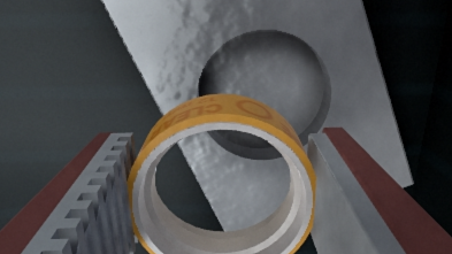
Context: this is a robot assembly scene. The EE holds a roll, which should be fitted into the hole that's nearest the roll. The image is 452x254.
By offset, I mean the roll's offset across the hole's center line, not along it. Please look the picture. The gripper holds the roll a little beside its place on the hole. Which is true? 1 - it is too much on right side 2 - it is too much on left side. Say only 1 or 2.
2
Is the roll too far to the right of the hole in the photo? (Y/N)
N
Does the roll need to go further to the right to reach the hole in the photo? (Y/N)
Y
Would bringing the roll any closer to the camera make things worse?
No
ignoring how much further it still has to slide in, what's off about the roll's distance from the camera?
it's too far
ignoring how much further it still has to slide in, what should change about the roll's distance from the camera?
make it closer
